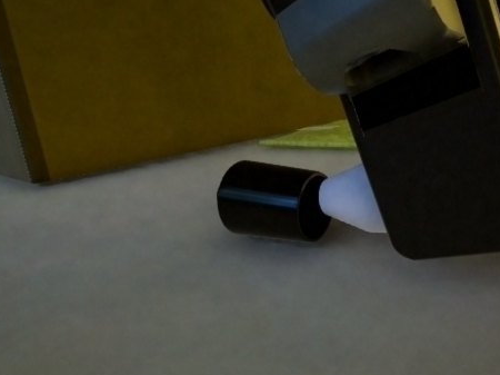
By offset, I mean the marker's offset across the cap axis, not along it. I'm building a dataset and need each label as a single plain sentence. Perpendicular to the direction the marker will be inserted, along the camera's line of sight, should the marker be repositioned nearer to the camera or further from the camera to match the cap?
It should be repositioned further from the camera.
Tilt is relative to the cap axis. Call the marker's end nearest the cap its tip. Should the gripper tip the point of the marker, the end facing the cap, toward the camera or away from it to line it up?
Toward the camera
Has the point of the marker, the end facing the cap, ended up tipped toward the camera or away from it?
Away from it
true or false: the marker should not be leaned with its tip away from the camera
true
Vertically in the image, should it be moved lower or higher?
Lower
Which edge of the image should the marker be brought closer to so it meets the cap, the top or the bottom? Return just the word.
bottom
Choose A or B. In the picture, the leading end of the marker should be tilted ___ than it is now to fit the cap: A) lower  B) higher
B
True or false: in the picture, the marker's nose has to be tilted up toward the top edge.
True
